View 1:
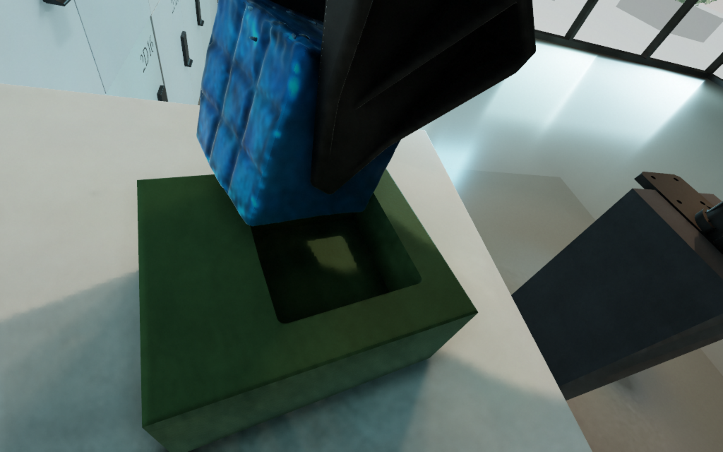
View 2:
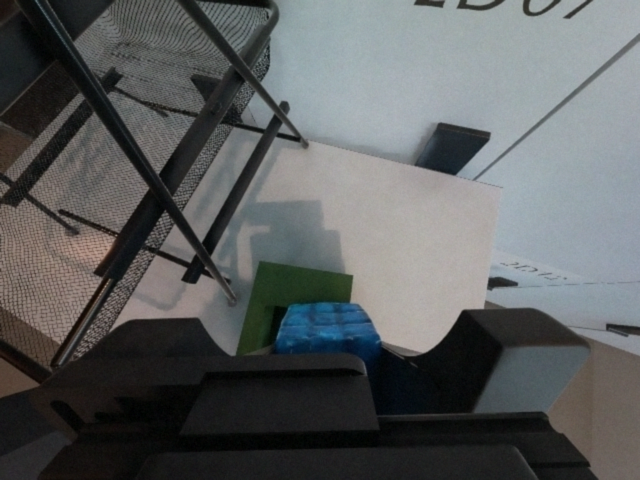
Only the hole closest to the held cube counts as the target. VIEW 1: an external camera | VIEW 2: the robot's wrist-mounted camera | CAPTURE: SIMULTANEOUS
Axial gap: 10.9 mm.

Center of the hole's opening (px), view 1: [330, 236]
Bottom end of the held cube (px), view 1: [281, 176]
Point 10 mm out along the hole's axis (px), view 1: [335, 222]
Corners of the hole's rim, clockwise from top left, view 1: [241, 191], [365, 179], [426, 285], [276, 325]
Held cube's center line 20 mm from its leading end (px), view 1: [295, 136]
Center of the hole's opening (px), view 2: [292, 346]
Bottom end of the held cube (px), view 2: [325, 336]
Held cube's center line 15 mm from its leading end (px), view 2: [326, 346]
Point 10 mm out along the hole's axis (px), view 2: [289, 349]
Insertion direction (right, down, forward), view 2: [0.09, 0.29, 0.95]
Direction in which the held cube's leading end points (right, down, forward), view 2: [0.00, 0.03, 1.00]
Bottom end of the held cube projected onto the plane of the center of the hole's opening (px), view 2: [326, 334]
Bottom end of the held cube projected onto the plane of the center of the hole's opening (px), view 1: [280, 194]
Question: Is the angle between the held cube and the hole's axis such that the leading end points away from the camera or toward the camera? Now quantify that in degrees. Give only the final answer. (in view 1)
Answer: 13° toward
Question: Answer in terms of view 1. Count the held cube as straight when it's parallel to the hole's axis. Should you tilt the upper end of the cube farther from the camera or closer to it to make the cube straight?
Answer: closer
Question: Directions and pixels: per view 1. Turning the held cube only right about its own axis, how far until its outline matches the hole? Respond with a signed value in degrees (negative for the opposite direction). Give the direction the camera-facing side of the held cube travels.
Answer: -10
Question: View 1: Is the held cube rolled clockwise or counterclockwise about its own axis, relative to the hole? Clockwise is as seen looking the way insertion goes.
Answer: Counterclockwise
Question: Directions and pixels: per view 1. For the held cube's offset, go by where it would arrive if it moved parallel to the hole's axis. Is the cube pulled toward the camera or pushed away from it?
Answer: pushed
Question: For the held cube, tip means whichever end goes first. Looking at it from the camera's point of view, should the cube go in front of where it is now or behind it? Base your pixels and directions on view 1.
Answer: front
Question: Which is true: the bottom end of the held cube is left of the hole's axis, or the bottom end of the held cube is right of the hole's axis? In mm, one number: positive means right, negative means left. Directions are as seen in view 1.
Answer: -25.6
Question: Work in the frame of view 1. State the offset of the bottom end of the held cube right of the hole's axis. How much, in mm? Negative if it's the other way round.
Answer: -25.6
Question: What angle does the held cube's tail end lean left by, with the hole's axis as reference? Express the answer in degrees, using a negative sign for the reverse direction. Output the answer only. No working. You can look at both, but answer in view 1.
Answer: -10
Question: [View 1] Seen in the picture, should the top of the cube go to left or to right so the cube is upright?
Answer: left
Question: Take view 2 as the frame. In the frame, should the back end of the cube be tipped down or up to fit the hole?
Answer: up
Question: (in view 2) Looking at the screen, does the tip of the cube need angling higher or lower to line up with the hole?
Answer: Lower
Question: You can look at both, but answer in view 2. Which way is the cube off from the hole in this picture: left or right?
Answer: right
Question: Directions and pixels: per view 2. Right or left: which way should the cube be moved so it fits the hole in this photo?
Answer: left
